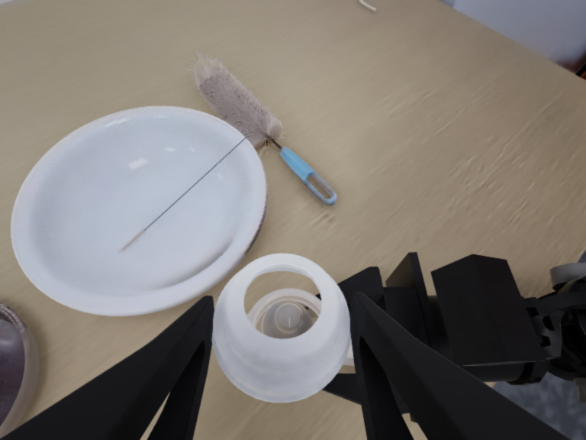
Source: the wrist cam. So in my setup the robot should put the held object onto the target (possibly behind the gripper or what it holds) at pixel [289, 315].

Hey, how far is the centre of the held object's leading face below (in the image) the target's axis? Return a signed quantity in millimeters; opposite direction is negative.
5.7
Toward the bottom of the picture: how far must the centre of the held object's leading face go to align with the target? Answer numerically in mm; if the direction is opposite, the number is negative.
-5.7
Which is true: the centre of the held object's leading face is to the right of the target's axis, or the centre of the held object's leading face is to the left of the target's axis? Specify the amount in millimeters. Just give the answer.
3.3 mm left
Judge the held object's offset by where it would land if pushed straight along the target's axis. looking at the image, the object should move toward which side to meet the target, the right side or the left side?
the right side
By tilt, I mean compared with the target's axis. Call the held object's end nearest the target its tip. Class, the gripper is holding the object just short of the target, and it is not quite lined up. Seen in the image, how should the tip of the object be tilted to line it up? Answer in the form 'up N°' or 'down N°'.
up 10°
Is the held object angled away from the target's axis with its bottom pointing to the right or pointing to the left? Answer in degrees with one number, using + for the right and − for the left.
0
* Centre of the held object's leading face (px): [281, 324]
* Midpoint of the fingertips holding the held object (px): [282, 306]
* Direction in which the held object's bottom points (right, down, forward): [-0.05, 0.62, 0.78]
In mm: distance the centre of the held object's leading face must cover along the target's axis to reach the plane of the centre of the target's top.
Unclear from nearly end-on: probably 8 to 22 mm. A side view would help.
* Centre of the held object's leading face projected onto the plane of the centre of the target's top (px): [281, 329]
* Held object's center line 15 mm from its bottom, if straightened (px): [282, 316]
